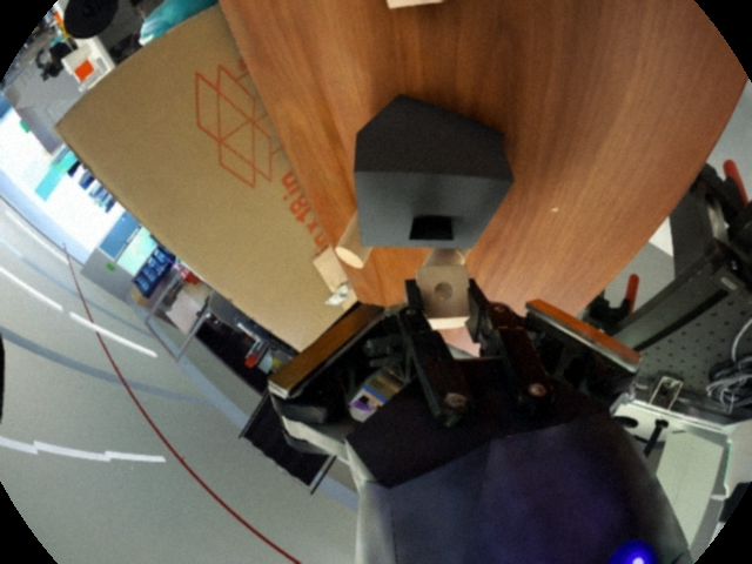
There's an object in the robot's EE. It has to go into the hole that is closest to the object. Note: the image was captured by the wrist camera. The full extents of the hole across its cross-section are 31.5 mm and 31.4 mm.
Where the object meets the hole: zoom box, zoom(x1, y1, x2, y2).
zoom(320, 220, 480, 380)
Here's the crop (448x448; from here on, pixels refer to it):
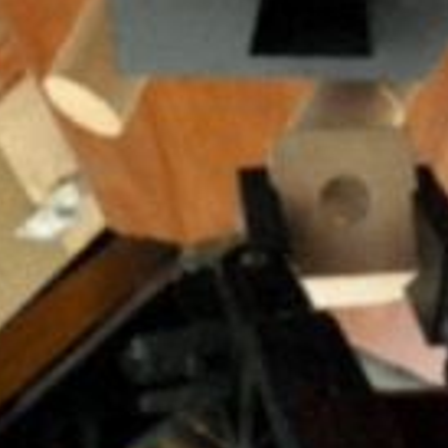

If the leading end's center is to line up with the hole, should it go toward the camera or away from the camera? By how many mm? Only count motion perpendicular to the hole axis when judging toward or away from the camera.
0.5 mm toward

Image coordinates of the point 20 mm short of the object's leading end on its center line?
[341, 243]

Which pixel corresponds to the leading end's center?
[334, 153]

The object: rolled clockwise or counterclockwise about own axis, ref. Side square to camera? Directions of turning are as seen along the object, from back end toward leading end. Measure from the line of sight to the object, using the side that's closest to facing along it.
Clockwise

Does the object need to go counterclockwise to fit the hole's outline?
No

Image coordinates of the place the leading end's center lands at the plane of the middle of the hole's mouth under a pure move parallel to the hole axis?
[323, 26]

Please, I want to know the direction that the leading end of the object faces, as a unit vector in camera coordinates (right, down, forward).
[0.00, -0.94, 0.35]

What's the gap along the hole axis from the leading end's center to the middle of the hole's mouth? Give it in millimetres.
31.4 mm

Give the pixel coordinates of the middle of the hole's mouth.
[322, 25]
